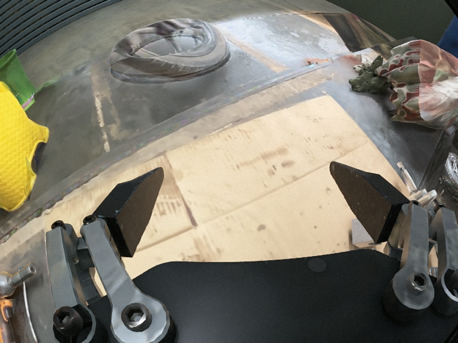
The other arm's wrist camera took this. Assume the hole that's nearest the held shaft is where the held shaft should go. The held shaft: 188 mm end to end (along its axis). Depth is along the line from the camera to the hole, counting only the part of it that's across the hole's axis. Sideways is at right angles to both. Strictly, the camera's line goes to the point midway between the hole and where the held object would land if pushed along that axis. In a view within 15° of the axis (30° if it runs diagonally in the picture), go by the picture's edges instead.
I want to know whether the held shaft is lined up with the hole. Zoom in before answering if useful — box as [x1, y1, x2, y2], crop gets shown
[320, 190, 420, 290]
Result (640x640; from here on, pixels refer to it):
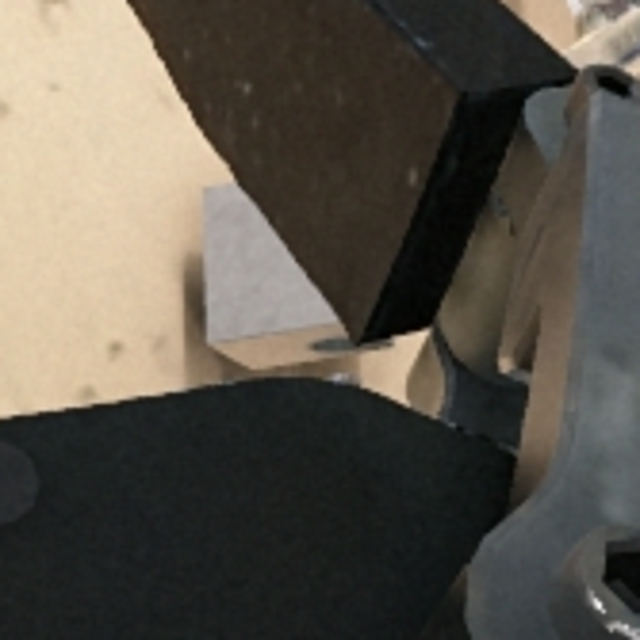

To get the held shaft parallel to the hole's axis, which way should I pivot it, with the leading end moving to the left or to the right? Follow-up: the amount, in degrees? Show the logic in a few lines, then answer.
Leading end at [344, 377]
10 mm back along its center line: [345, 416]
If it were straight, that would be at [345, 416]
The difference has a component of 0.0 px to the left
At about 3.78 px/mm, that's 0.0 / 3.78 = 0.0 mm
Its back end leans asin(0.0 / 10) = 0° that way
Final answer: 0°
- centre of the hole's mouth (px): [338, 345]
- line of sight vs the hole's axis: 78°
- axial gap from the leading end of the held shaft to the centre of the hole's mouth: 8.6 mm
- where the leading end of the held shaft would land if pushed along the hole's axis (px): [343, 345]
